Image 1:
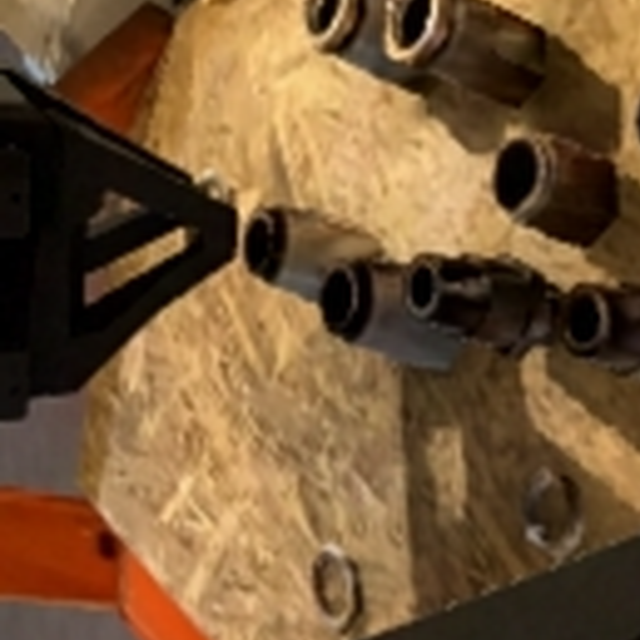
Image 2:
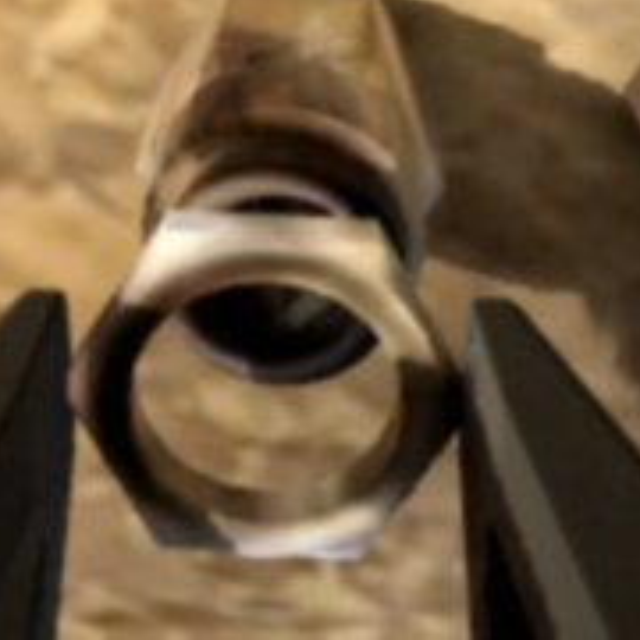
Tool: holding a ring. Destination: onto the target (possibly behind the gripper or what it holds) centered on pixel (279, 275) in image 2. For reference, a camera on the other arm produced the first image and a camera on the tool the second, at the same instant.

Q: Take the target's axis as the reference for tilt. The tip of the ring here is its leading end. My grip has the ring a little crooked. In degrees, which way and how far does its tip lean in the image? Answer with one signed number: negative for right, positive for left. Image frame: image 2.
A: 2°
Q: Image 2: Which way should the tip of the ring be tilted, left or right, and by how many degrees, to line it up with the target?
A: Right, 2 degrees
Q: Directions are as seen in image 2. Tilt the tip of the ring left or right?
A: Right
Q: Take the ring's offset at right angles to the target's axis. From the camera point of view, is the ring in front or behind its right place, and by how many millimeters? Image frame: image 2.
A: In front, 2 mm
